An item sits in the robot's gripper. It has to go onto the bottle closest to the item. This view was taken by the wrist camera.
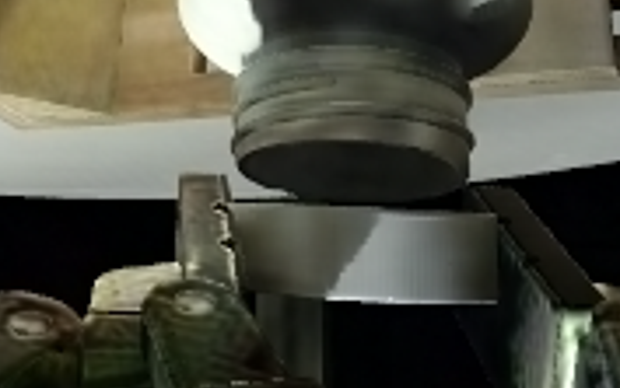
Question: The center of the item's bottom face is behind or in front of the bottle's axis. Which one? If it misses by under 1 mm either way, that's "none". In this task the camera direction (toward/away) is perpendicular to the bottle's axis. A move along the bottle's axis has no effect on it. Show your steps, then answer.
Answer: Leading end at (352,208), bottle at (350,173)
Gap along the axis ≈ 6.0 mm
Pushed straight on, it lands at (352,167)
Its miss has a component of 5.9 px toward the viewer
Scale that way ≈ 1.87 px/mm
Offset = 5.9 / 1.87 = 3.2 mm
=> In front
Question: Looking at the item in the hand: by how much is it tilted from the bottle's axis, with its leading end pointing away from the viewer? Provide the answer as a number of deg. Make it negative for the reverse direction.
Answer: -13
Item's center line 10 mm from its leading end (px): (353,280)
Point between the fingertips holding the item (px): (338,240)
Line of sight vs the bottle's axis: 74°
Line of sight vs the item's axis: 89°
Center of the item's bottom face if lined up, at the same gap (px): (350,213)
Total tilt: 13°
